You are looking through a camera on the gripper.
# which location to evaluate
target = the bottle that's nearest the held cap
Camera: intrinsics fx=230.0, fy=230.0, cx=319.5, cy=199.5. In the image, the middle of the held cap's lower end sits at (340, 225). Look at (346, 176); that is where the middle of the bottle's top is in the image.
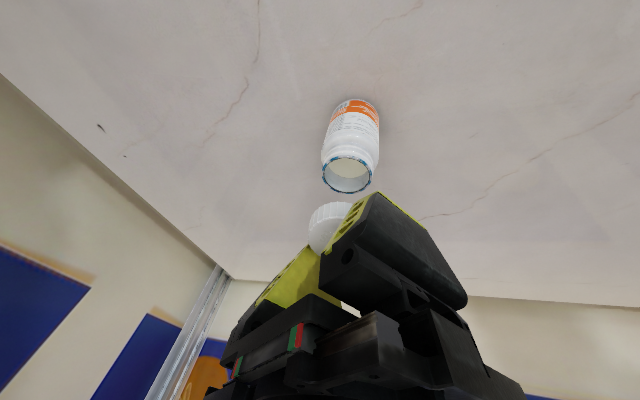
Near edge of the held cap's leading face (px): (343, 201)
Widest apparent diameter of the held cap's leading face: 61 px
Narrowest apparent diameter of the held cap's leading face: 45 px
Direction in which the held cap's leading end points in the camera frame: [0.10, -0.59, 0.80]
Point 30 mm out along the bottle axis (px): (341, 209)
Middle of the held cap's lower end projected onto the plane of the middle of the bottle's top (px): (344, 197)
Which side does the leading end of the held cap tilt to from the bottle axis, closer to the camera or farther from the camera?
Farther
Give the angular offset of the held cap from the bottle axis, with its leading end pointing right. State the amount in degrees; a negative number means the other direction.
-4
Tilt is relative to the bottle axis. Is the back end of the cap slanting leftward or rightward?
It slants rightward.
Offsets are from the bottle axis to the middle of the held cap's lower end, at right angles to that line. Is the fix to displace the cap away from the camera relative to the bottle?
No
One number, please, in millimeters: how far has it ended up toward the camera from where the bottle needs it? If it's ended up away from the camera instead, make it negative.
-21 mm
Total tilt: 12 degrees
